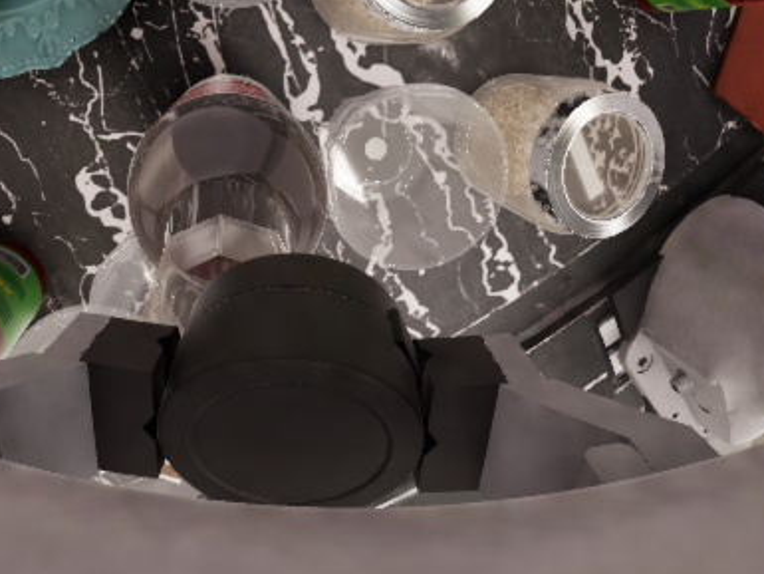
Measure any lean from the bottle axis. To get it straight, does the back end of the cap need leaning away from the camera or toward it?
Toward the camera

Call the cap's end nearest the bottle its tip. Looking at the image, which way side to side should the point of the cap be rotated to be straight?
Left

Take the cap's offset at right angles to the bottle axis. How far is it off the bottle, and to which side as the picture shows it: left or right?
10.7 mm to the right
